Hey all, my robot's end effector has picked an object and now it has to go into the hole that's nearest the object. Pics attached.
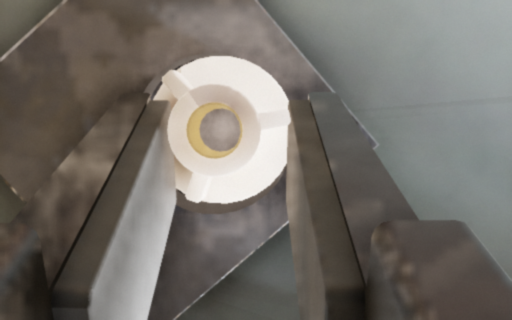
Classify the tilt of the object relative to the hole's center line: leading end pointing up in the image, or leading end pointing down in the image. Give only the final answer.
Down

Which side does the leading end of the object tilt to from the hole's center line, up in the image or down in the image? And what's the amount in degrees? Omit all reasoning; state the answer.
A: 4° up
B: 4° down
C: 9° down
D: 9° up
B

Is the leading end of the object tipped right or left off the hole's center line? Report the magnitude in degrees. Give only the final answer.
Right, 1°

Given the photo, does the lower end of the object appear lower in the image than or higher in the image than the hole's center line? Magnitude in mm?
Higher, 1.1 mm

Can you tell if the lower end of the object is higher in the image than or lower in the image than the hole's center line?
Higher

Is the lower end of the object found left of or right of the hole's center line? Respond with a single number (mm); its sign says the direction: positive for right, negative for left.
1.6

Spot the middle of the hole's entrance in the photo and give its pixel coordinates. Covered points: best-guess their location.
[213, 135]

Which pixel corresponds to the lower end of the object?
[221, 130]

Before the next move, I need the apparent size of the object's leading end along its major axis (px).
145 px

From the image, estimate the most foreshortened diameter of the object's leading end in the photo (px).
143 px

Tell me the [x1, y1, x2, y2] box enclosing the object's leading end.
[149, 57, 293, 201]

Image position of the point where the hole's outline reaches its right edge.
[294, 134]

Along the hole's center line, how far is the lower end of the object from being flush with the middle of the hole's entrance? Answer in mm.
Hard to tell when looking along the axis: about 0 to 8 mm. A side view would settle it.

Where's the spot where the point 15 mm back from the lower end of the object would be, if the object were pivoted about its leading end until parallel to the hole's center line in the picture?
[217, 137]

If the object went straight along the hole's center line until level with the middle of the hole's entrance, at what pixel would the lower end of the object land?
[222, 128]

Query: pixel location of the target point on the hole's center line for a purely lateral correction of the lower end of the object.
[212, 136]
